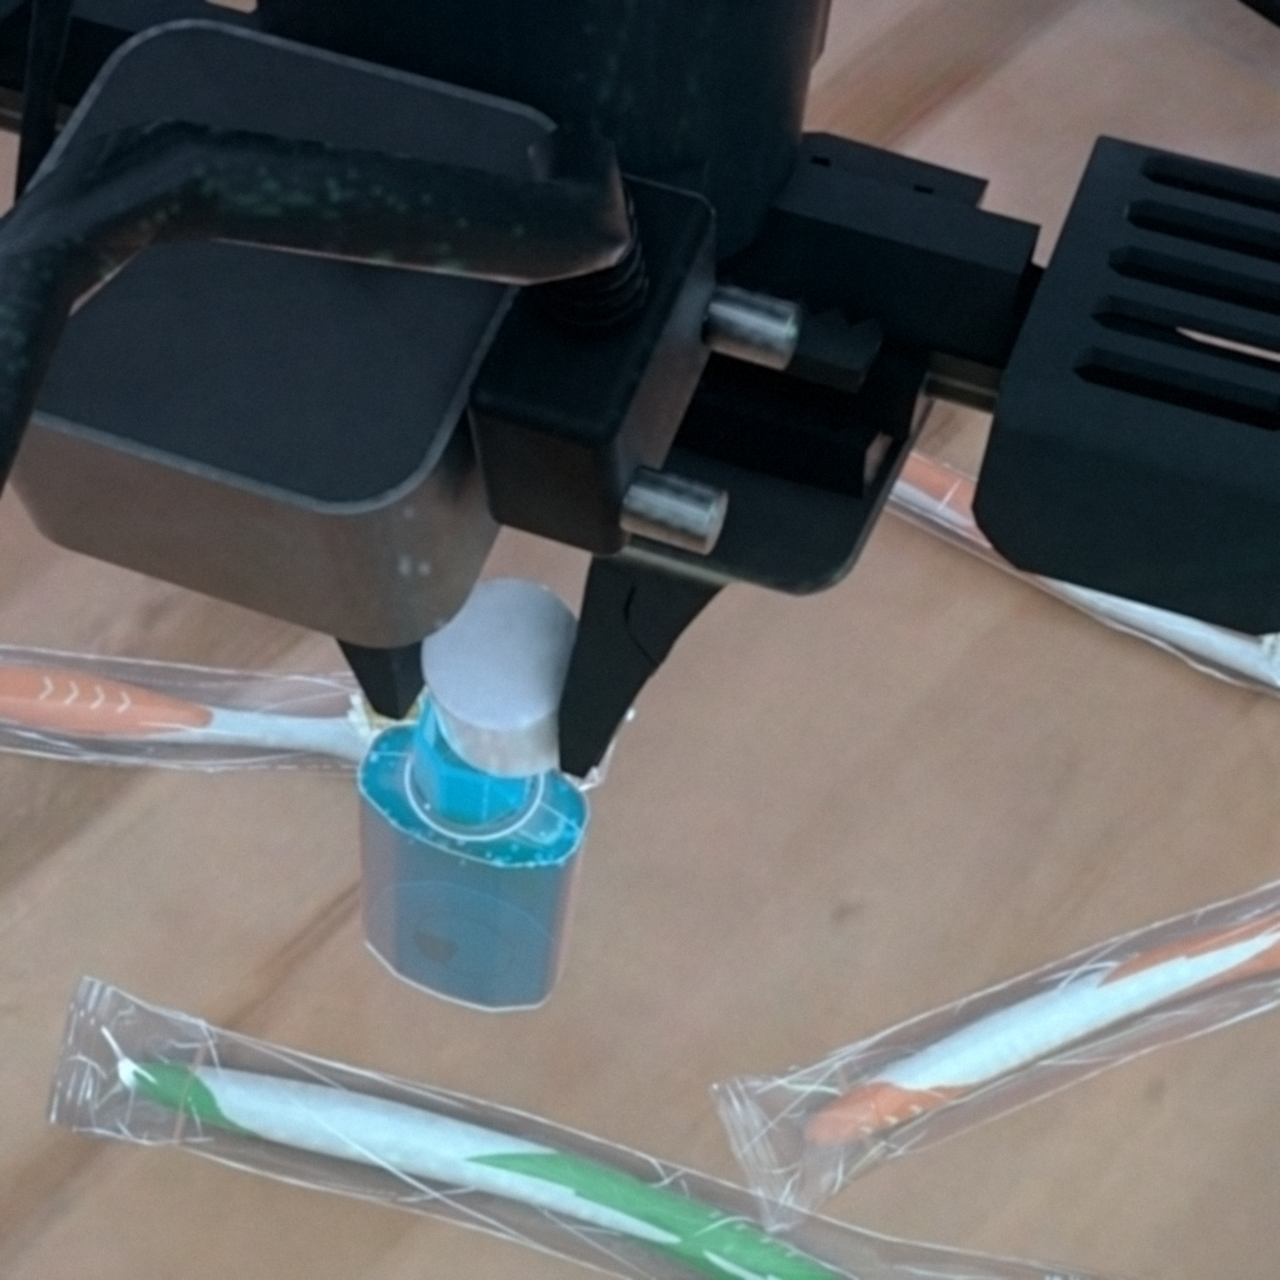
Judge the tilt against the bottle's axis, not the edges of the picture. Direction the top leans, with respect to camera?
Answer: Toward the camera.

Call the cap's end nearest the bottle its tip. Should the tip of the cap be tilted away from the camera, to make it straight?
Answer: No

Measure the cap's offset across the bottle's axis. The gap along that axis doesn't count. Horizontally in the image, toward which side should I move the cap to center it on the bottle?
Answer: The left.

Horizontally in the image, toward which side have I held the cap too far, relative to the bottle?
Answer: The right.

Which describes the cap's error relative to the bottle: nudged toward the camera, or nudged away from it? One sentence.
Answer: It's nudged away from the camera.

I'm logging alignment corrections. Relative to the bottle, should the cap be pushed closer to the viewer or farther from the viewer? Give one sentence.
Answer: It should be pushed closer to the viewer.

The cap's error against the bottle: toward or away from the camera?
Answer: Away

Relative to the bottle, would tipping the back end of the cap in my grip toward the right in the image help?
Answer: Yes

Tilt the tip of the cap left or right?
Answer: Left

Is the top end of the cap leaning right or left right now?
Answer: Left
